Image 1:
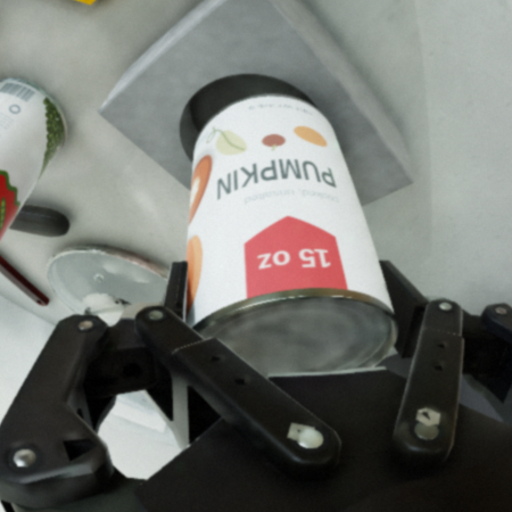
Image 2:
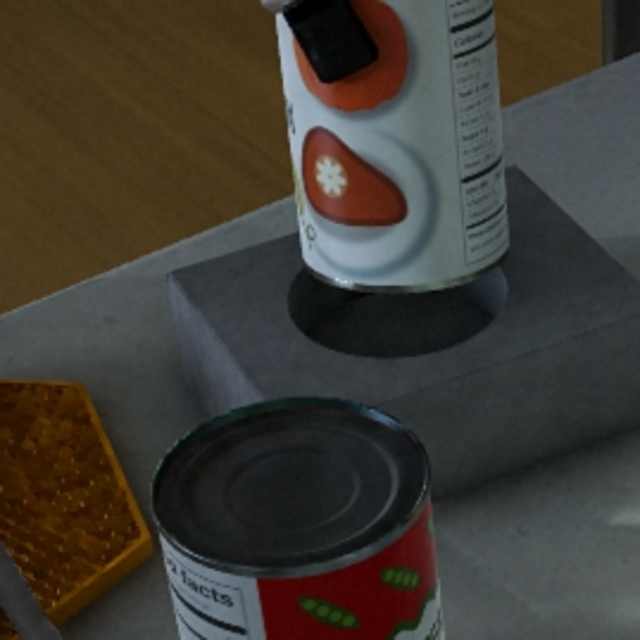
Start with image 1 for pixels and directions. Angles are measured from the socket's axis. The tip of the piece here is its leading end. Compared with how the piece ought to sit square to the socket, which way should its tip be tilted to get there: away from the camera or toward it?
Toward it
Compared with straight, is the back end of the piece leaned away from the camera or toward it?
Toward the camera
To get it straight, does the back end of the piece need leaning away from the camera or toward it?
Away from the camera
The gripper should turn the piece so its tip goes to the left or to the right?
So the tip goes to the right.
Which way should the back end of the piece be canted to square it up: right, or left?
It should be canted left.
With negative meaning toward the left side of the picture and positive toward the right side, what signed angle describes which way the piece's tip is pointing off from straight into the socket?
-10°
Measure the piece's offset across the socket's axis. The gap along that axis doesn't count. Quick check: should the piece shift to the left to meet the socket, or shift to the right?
It should shift to the left.
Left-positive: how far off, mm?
-8.6 mm
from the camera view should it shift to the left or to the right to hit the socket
to the left
